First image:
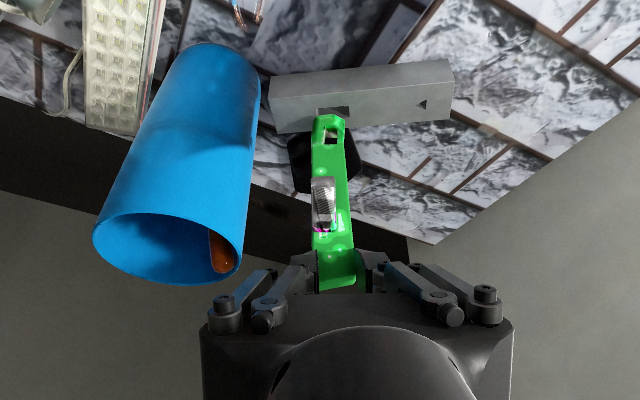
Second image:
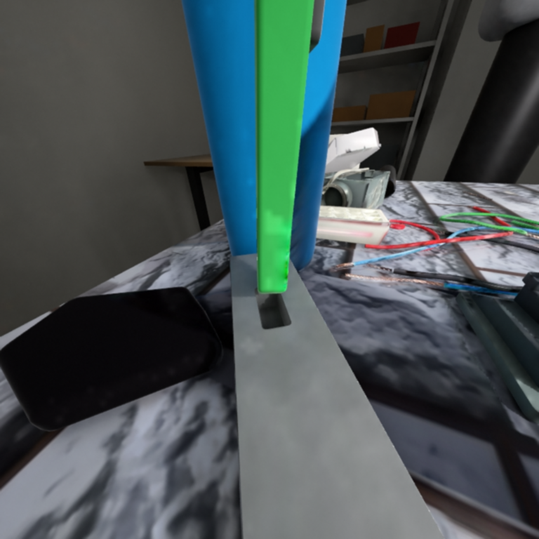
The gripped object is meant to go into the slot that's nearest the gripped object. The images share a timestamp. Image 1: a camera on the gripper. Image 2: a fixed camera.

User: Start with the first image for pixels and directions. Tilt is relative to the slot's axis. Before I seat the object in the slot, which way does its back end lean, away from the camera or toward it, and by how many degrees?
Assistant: Toward the camera, by 3 degrees.

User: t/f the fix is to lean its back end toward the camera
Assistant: false

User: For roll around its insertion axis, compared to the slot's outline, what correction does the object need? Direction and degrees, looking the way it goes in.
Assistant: Counterclockwise 6°

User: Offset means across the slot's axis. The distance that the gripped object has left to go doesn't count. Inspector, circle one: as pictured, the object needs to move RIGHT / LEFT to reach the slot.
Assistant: Right
